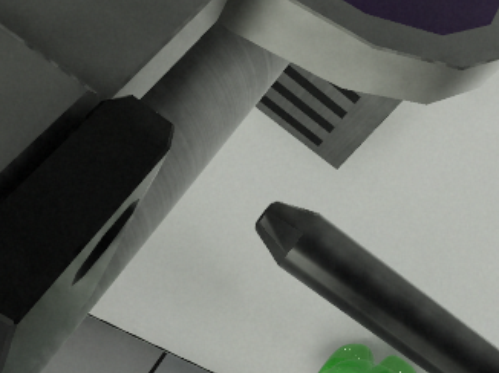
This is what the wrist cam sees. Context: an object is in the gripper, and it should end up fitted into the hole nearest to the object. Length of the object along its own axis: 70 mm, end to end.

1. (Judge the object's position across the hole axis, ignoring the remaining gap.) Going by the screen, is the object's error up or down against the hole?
The error is up on the screen.

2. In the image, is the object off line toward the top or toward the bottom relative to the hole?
Toward the top

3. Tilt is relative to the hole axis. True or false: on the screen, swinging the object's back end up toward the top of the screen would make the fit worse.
False

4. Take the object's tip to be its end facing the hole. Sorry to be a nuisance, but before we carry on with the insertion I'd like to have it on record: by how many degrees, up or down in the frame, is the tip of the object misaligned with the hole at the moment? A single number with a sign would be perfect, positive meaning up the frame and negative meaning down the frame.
+2°

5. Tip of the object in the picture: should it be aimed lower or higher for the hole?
lower

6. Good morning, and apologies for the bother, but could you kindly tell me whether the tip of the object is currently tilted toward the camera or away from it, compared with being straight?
Away

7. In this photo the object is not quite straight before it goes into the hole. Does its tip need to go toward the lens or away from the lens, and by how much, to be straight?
Toward the lens, 7°

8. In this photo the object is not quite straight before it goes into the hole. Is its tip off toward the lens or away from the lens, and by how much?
Away from the lens, 7°
